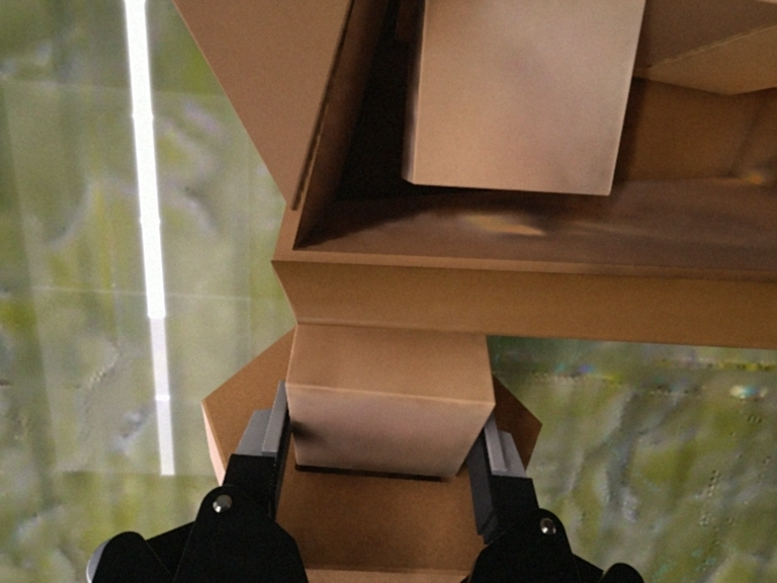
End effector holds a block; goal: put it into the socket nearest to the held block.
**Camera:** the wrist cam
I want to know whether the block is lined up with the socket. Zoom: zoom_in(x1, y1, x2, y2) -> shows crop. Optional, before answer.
zoom_in(200, 223, 560, 583)
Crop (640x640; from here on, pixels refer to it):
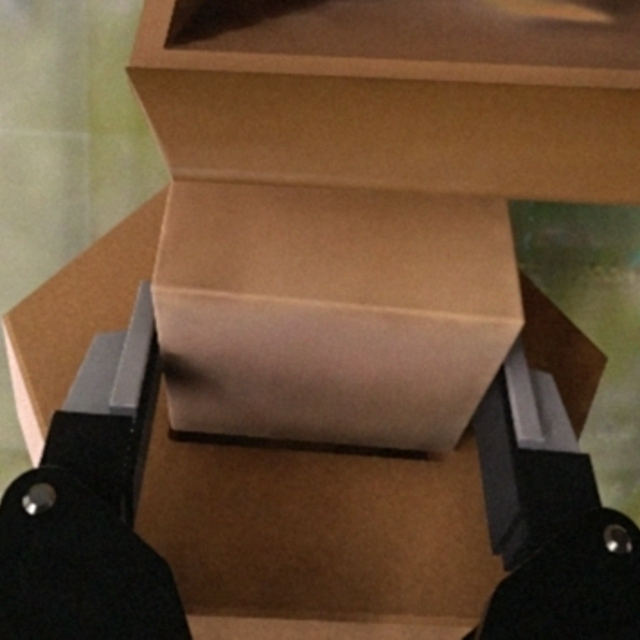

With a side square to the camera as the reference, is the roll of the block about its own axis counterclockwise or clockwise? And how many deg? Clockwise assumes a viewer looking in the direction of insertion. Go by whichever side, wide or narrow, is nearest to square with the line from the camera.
9° counterclockwise

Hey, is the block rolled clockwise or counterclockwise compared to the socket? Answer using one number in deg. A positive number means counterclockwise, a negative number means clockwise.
0

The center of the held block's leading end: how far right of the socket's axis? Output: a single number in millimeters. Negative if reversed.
0

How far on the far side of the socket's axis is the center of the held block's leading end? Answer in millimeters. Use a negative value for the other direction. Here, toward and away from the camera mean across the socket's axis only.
0

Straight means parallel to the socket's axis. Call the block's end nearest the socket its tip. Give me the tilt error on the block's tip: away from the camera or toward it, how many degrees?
Away from the camera, 15°

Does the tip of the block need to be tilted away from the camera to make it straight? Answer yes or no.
no

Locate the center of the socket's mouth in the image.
(313, 336)

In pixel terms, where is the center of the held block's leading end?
(318, 311)

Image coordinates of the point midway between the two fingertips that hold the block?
(325, 310)

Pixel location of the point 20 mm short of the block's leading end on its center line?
(327, 267)

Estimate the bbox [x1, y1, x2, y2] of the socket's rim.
[165, 236, 455, 462]

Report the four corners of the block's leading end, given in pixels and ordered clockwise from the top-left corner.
(206, 192), (435, 211), (452, 454), (169, 436)

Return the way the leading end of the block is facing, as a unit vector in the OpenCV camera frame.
[-0.11, 0.63, 0.77]

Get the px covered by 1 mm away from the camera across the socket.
3.4

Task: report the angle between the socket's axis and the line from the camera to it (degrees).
41

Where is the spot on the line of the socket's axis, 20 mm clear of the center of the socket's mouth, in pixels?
(323, 274)

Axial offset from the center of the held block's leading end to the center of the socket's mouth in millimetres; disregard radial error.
9 mm

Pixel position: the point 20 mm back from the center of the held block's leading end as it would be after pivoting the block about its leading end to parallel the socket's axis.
(327, 246)

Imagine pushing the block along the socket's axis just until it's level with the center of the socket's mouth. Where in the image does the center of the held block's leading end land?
(314, 336)
